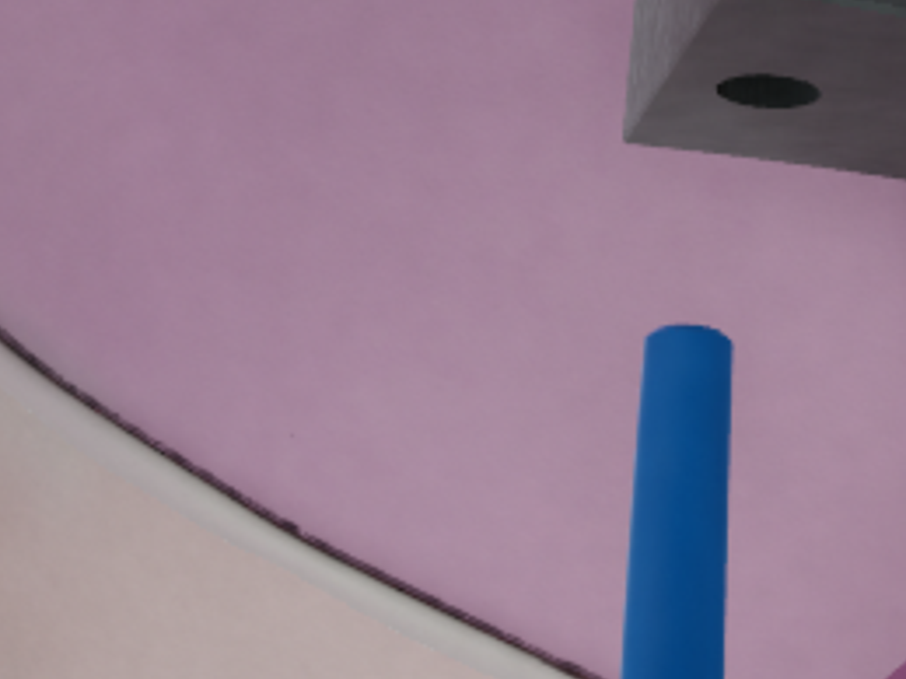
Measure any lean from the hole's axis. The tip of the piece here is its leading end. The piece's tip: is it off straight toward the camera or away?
Away, by 9°.
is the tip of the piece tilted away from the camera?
yes
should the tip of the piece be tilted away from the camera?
no
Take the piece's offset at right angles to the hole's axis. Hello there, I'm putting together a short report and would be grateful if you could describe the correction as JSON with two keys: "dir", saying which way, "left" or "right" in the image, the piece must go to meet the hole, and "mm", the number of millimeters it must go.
{"dir": "right", "mm": 5.7}
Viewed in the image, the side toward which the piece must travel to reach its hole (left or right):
Right
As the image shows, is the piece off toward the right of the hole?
No
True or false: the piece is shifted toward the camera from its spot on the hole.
True
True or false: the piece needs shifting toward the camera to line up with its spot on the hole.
False
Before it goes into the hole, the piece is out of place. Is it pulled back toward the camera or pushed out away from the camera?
Pulled back
